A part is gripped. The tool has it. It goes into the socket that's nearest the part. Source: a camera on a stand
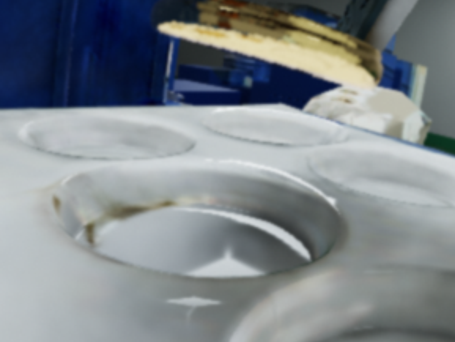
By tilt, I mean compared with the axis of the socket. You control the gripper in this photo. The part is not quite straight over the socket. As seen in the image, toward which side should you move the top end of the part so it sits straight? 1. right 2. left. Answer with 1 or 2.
2
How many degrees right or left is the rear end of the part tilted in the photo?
8° right.
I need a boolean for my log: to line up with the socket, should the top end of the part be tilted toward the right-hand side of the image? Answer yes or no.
no
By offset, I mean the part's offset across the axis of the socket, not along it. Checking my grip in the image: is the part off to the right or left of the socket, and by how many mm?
Right, 12.7 mm
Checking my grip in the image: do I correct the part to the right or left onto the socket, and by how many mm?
Left, 12.7 mm
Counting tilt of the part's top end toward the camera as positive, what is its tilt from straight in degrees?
-2°
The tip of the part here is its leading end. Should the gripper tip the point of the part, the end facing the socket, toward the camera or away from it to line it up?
Away from it
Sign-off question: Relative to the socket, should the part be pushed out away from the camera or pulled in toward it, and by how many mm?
In toward the camera, 7.0 mm
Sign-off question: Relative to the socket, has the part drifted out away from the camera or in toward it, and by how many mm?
Out away from the camera, 7.0 mm
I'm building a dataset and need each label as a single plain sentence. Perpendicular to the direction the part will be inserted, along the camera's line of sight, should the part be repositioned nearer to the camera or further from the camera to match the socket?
It should be repositioned nearer to the camera.
